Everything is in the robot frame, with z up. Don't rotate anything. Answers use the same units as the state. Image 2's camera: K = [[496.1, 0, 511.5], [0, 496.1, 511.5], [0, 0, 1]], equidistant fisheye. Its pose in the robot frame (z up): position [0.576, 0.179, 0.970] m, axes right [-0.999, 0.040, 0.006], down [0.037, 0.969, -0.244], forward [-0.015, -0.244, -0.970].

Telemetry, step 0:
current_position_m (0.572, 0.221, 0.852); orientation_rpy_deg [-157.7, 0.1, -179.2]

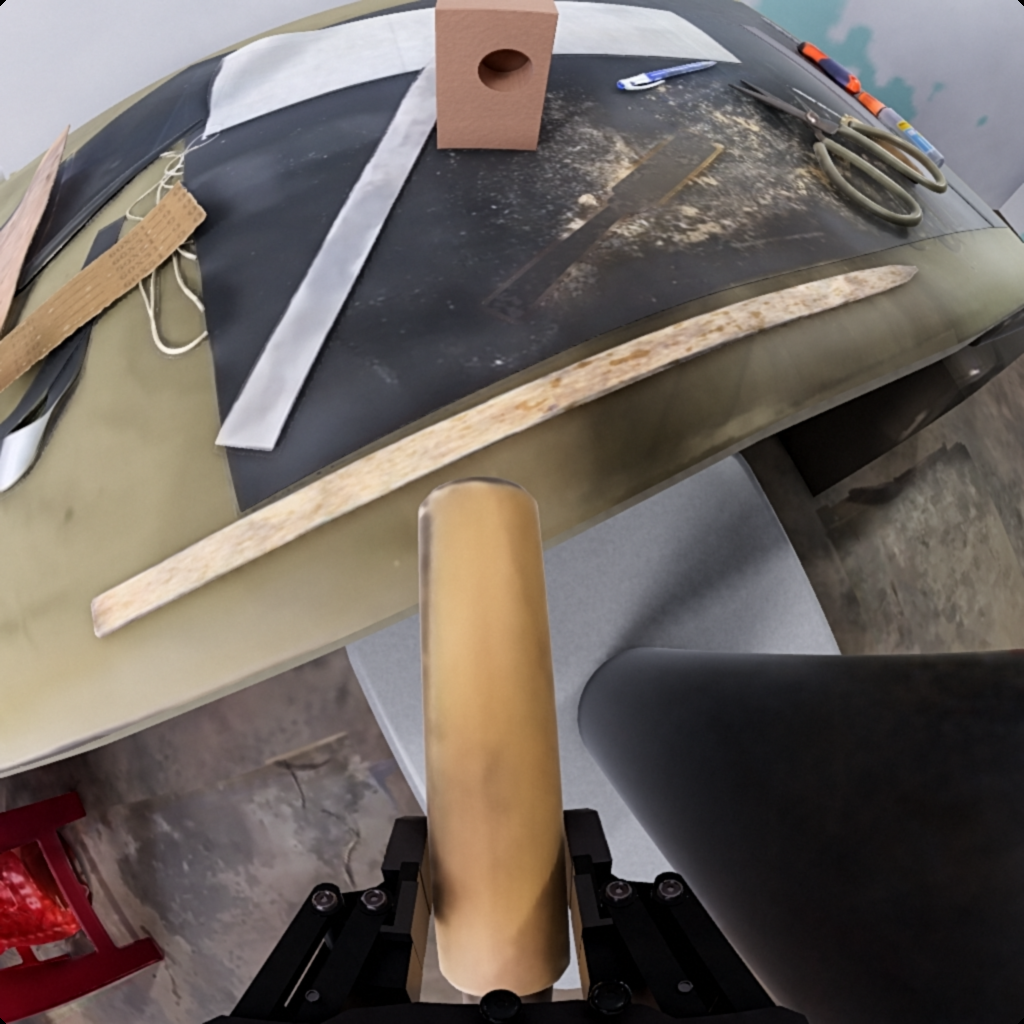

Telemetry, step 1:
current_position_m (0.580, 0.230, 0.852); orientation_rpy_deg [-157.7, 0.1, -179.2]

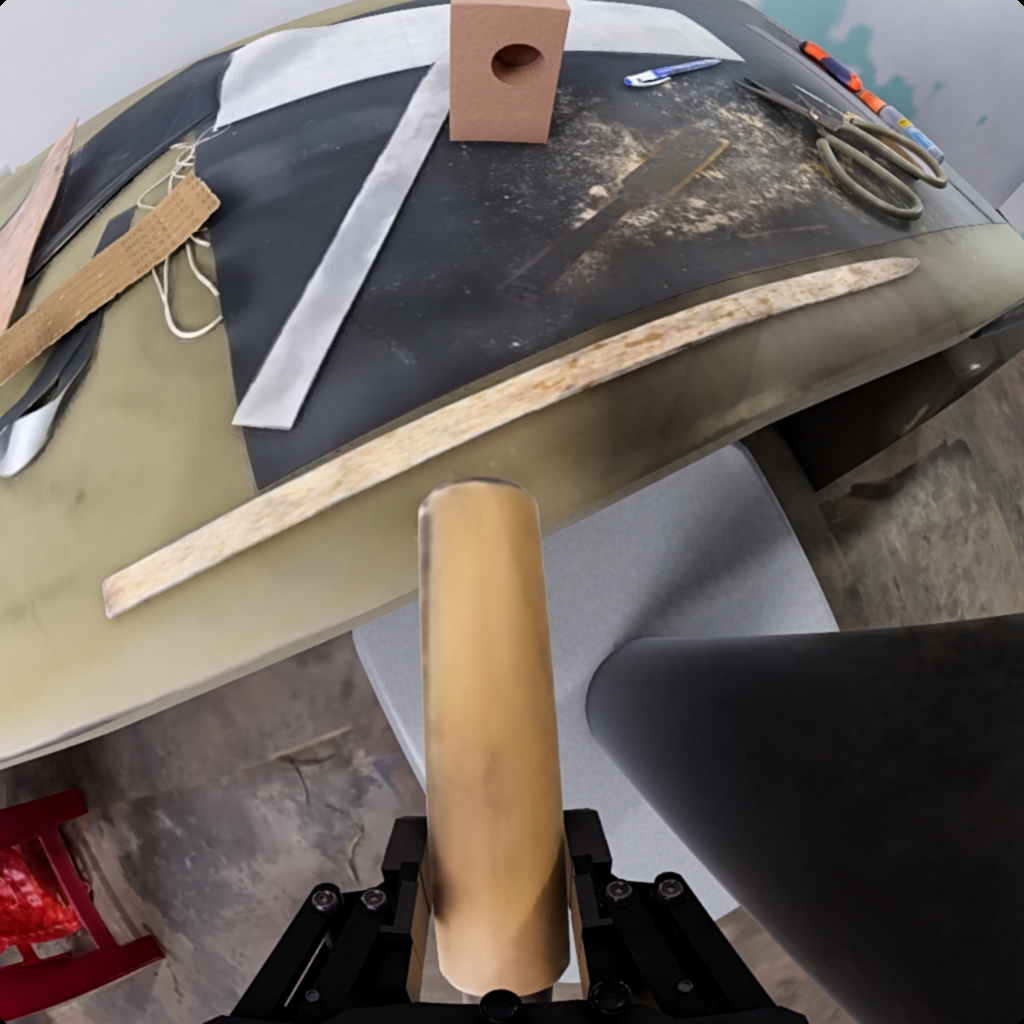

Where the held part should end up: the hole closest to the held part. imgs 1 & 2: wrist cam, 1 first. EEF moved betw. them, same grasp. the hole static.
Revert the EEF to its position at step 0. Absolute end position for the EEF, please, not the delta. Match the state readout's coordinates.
(0.572, 0.221, 0.852)

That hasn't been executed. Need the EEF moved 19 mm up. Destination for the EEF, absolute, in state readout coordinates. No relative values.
(0.580, 0.230, 0.871)
